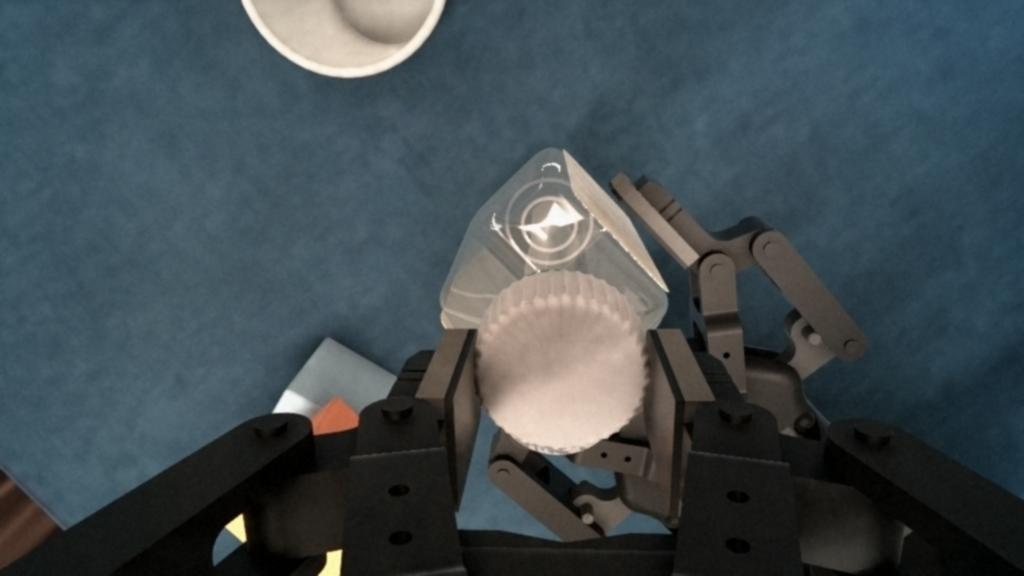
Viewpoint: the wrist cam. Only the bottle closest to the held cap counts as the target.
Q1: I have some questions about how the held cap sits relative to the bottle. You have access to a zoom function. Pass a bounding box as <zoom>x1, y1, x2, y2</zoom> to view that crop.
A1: <zoom>380, 90, 830, 540</zoom>
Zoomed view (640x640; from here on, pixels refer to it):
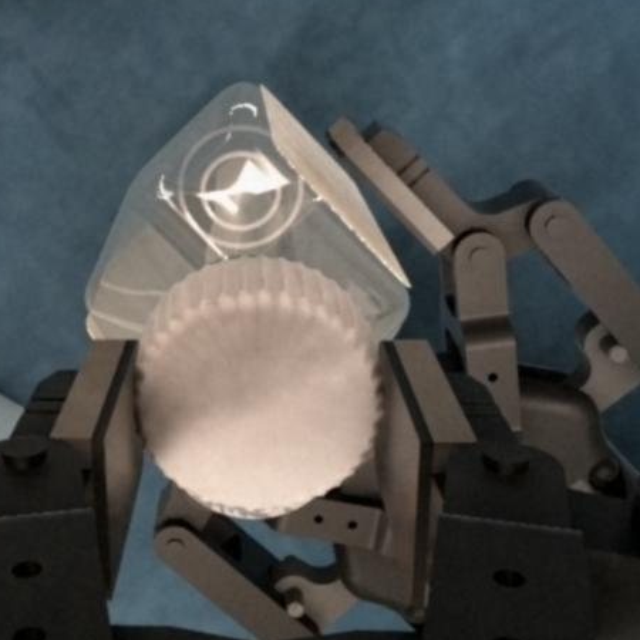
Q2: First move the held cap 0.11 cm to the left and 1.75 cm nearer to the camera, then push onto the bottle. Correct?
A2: Not yet. That move goes the wrong way. Swing the held cap's back end 6 degrees nearer to the camera, pivoting on its leading end. Move the held cap 0.11 cm to the left and 1.75 cm further from the camera. Then push it straight on.
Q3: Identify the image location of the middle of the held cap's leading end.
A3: (256, 363)
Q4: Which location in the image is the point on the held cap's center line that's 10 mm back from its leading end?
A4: (256, 396)
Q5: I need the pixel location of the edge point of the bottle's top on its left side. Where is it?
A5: (163, 443)
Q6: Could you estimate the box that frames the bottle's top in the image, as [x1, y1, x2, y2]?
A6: [164, 356, 343, 518]
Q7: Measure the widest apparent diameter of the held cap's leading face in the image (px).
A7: 239
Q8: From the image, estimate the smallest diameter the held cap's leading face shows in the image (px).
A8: 210
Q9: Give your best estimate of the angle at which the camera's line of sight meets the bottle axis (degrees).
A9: 26
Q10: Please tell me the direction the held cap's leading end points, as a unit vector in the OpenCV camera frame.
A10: [0.05, -0.40, 0.92]
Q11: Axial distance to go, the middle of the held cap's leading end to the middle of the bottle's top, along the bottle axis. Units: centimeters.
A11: 0.95 cm
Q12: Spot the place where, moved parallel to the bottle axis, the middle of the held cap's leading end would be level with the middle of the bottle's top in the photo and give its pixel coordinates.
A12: (254, 341)
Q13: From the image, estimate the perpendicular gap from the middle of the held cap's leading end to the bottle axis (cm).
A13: 1.76
